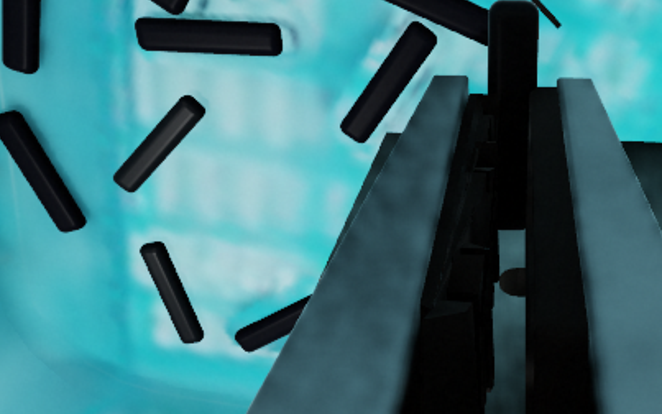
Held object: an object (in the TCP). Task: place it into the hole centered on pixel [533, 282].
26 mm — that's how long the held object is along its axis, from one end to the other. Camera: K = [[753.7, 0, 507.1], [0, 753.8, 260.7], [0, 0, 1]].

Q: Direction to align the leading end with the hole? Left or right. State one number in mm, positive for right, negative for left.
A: +3
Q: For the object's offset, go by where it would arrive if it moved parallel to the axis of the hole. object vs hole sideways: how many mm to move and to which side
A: 3 mm, right
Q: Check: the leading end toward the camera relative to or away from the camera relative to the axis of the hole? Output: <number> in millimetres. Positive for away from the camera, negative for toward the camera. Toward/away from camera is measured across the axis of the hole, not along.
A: -7
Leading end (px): (509, 227)
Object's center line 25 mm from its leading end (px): (513, 12)
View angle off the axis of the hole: 58.6°
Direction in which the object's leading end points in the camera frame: [-0.02, 0.86, 0.50]
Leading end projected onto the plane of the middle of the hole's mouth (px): (506, 310)
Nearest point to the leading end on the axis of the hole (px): (537, 203)
